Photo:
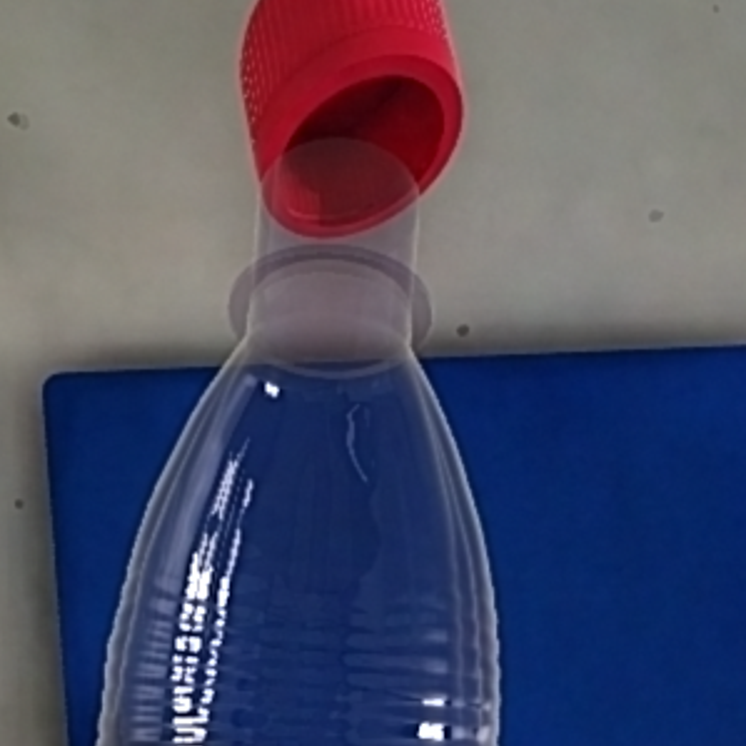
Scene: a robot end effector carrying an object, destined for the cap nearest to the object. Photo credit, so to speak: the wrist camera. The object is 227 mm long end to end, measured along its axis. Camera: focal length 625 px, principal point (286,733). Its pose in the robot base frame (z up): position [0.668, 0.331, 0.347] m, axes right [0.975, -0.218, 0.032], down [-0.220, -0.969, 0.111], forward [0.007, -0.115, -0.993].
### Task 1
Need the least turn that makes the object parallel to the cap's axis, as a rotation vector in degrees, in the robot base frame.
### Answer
[0, 1, 17]
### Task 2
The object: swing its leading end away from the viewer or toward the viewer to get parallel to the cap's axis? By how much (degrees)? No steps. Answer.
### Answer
Toward, 5°
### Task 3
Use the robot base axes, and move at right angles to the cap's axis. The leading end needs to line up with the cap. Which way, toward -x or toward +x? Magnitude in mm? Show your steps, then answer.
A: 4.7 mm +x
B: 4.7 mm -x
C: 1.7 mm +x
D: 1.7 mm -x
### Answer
Move to the right ≈ 4.6 mm, along [0.96, 0.01, 0.27]
Move away from the viewer ≈ 0.9 mm, along [0.27, -0.05, -0.96]
x: 4.6 × 0.96 + 0.9 × 0.27 = 4.7 mm
Answer: A
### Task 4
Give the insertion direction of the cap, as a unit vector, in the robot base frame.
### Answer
[0.00, 1.00, -0.05]
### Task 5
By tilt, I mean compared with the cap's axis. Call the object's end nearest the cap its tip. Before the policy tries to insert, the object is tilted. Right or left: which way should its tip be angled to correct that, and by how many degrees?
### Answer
Left, 16 degrees
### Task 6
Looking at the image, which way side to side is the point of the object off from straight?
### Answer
Right
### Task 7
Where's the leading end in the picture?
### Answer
(338,210)
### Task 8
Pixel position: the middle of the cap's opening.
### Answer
(359,160)
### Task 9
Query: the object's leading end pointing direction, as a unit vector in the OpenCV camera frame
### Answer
[0.08, -1.00, -0.05]
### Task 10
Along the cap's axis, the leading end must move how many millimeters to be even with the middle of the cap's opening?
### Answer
6.2 mm
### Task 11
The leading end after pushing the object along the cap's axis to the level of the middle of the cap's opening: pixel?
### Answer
(329,169)
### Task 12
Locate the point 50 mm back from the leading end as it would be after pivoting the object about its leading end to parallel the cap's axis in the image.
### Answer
(405,529)
